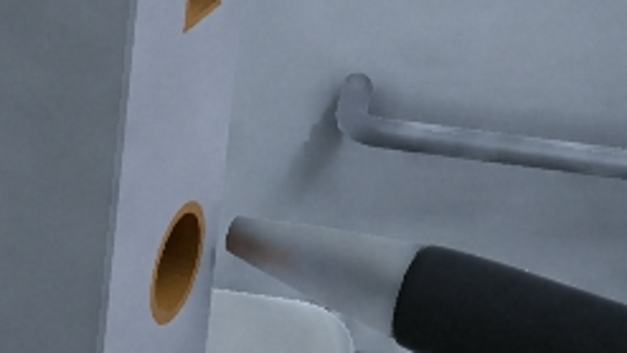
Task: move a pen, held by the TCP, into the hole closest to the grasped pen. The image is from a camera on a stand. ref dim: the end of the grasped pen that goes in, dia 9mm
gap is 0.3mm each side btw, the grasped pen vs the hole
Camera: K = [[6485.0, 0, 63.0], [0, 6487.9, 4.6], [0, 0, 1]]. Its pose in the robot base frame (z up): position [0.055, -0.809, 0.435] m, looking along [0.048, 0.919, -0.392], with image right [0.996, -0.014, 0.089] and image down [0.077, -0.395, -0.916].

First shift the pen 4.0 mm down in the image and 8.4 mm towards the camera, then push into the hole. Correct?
Not yet. Swing the pen's rear end 3 degrees up in the image and 4 degrees towards the camera, pivoting on its leading end. Then make that move, and slide it straight in.

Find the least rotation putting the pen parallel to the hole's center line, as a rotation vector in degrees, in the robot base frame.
[-2, -4, -2]

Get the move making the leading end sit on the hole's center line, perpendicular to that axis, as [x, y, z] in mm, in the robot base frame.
[-4.1, -8.3, 0.2]

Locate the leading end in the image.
[232, 233]

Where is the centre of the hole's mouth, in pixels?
[177, 262]

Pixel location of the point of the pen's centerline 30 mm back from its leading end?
[529, 333]

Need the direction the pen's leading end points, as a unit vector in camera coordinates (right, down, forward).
[-0.90, -0.30, 0.31]

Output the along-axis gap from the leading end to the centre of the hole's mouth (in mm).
1.4 mm

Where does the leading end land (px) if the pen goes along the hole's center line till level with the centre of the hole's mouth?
[218, 229]
